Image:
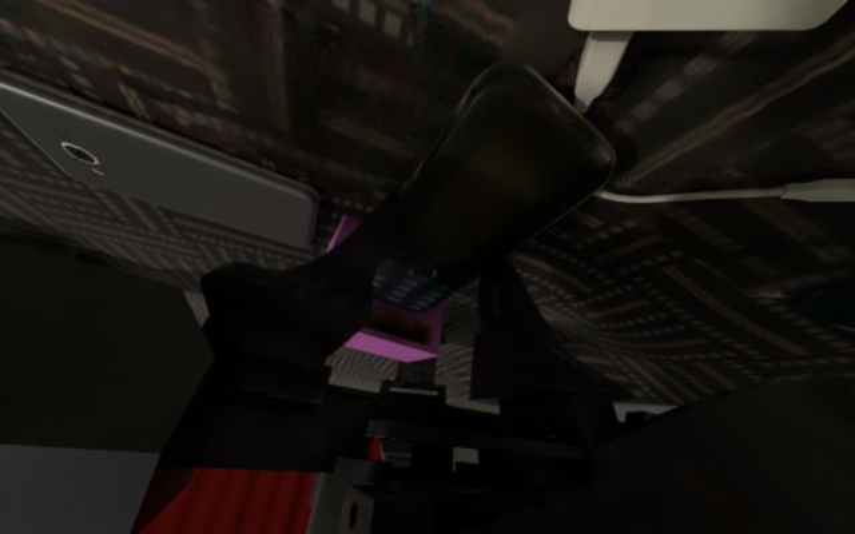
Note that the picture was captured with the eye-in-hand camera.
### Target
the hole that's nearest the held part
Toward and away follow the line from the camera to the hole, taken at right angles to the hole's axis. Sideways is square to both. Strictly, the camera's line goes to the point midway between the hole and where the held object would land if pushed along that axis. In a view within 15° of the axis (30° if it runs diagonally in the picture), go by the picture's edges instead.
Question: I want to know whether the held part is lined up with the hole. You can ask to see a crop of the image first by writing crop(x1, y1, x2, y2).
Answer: crop(250, 20, 640, 410)
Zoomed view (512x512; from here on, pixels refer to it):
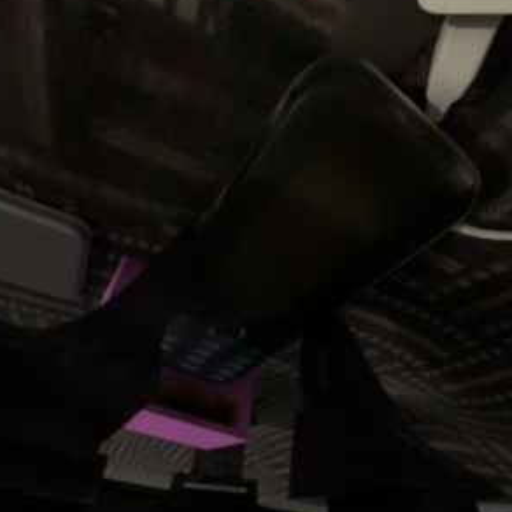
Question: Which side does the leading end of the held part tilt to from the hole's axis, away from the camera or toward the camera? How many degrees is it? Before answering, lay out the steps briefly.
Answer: Leading end at (180, 363)
50 mm back along its center line: (230, 312)
If it were straight, that would be at (231, 327)
The difference has a component of 7.4 px away from the camera
At about 1.89 px/mm, that's 7.4 / 1.89 = 3.9 mm
Its tail end leans asin(3.9 / 50) = 4° that way, so its leading end points toward the camera
Answer: toward, 4 deg
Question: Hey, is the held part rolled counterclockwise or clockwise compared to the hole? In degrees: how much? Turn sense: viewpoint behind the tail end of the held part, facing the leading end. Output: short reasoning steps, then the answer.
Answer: Across its leading end, its midline runs from (139, 348) to (218, 377)
Matched to the hole, that would run from (139, 349) to (218, 376)
So it's rolled about 1° clockwise
Answer: clockwise, 1 deg
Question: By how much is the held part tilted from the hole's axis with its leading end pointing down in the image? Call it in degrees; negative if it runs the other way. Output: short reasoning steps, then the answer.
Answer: Leading end at (180, 363)
50 mm back along its center line: (230, 312)
If it were straight, that would be at (231, 327)
The difference has a component of 13.6 px up in the image
At about 2.47 px/mm, that's 13.6 / 2.47 = 5.5 mm
Its tail end leans asin(5.5 / 50) = 6° that way, so its leading end points down in the image
Answer: +6
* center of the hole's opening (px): (185, 398)
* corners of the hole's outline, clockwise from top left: (134, 367), (235, 401), (231, 426), (125, 394)
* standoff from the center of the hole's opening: 3.7 mm
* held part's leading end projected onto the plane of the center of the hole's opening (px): (177, 365)
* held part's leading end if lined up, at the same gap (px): (188, 396)
